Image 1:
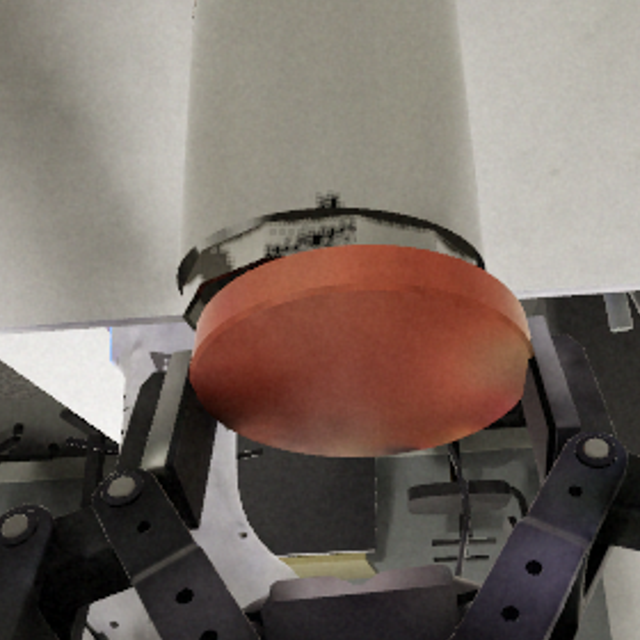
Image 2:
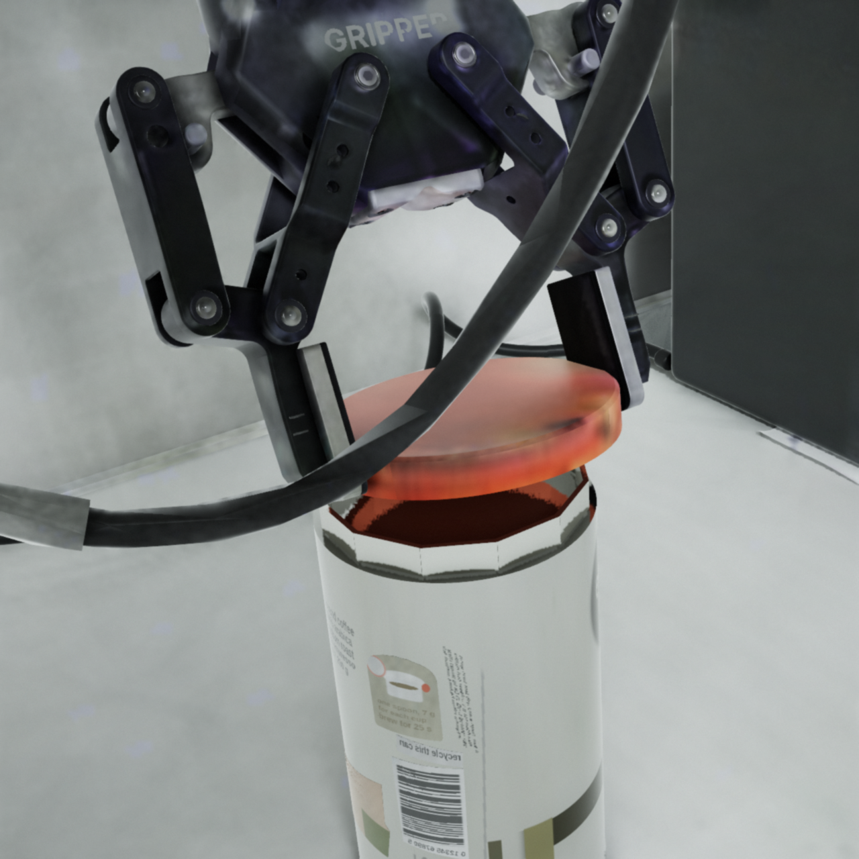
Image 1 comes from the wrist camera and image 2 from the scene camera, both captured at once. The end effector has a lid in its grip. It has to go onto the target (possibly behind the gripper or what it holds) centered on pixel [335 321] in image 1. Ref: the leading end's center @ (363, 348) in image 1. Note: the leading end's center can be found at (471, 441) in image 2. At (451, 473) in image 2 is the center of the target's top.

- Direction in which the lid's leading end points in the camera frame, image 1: [-0.06, -0.83, 0.55]
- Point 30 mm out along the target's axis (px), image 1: (338, 446)
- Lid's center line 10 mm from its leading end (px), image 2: (466, 404)
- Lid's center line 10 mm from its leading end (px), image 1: (365, 386)

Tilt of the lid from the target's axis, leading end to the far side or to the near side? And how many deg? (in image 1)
Far side, 10°
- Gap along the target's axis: 7.2 mm

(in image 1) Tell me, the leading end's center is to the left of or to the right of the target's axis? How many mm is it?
Right, 6.4 mm

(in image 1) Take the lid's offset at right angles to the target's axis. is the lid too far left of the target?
no
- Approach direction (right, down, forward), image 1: [-0.06, -0.92, 0.39]
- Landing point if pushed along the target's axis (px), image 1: (362, 319)
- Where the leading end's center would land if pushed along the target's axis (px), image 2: (473, 466)
